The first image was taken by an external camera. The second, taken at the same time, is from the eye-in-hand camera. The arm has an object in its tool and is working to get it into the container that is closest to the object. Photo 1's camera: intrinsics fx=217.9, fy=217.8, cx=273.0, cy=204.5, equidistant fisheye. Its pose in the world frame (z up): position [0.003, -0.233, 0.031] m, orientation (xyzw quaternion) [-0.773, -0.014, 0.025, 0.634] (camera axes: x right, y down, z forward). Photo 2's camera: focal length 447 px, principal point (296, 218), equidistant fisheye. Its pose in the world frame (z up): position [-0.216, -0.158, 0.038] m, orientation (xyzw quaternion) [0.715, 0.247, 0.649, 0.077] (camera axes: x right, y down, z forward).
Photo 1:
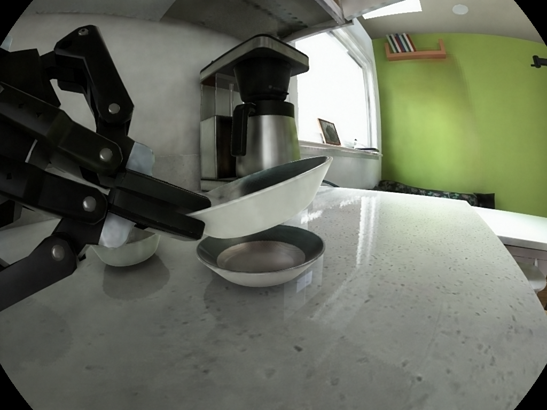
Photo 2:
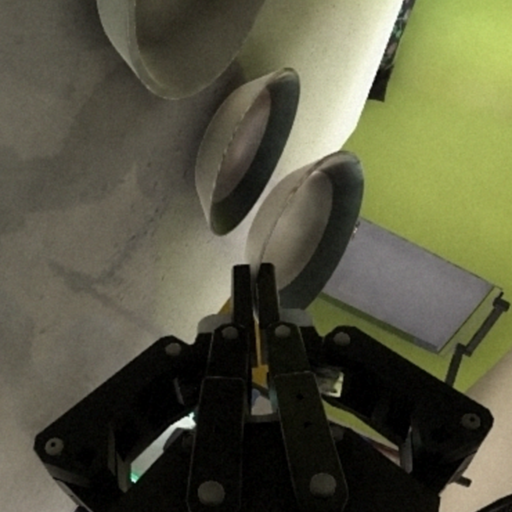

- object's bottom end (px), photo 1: (261, 215)
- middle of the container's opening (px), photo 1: (260, 242)
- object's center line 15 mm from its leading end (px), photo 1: (252, 190)
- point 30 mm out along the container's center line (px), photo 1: (258, 199)
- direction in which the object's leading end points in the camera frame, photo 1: [0.32, 0.92, 0.23]
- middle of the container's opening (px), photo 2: (258, 153)
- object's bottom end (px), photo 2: (280, 226)
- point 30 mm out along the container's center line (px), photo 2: (313, 178)
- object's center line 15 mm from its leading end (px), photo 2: (306, 238)
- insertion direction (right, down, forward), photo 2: [-0.89, -0.43, 0.14]
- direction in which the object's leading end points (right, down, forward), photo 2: [-0.81, -0.39, 0.43]
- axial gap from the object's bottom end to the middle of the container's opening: 25.9 mm
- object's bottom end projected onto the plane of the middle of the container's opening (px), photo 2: (233, 203)
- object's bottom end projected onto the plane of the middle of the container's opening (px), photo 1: (263, 259)
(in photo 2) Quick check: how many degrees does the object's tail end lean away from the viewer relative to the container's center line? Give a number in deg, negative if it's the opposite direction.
-17
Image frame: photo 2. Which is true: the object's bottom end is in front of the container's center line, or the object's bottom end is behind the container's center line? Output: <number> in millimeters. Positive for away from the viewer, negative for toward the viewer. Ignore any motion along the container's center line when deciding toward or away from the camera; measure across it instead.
-2.1
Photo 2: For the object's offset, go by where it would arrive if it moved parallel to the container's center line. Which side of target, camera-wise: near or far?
Near.
